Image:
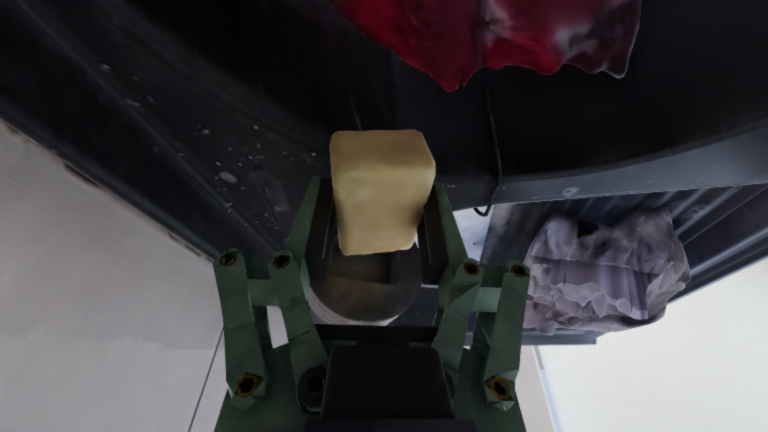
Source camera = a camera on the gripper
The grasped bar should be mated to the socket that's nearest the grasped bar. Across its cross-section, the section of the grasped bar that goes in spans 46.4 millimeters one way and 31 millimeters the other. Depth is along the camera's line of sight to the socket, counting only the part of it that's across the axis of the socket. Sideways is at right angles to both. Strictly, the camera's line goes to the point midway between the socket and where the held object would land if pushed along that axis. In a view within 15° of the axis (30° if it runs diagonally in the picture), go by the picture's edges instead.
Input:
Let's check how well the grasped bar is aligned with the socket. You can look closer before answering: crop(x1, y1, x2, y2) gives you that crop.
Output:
crop(270, 60, 520, 310)
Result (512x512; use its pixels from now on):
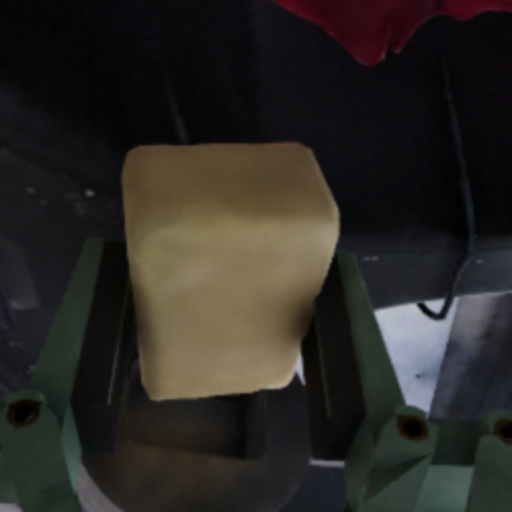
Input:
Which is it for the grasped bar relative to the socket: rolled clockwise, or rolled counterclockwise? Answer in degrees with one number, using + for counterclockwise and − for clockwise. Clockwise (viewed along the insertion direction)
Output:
11
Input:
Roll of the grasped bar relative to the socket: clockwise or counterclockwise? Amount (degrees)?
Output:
11° counterclockwise
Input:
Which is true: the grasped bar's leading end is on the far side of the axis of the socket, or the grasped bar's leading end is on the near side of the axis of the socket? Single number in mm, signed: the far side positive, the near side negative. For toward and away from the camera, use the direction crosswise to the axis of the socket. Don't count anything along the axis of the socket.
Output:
9
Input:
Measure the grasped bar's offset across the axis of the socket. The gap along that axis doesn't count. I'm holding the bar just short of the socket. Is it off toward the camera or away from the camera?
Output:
It's off away from the camera.
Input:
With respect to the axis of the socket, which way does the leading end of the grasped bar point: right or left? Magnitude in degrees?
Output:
12° right
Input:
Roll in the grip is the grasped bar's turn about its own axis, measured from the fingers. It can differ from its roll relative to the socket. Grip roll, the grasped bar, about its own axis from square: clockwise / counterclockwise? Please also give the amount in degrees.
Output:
10° counterclockwise
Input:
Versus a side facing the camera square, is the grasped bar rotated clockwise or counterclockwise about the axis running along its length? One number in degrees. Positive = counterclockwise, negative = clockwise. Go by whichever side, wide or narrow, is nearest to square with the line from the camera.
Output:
14
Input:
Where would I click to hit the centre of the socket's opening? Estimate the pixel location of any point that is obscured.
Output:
(199, 407)
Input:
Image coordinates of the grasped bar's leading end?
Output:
(213, 360)
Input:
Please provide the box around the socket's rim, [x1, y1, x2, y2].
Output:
[120, 353, 267, 462]
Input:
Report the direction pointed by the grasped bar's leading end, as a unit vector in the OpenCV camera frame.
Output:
[-0.09, 0.61, 0.79]
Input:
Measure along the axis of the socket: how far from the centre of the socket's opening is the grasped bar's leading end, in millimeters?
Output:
15 mm
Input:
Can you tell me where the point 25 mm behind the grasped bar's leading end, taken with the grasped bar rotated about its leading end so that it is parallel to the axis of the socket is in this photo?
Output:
(236, 316)
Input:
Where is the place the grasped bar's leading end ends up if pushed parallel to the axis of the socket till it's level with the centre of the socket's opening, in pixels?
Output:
(201, 382)
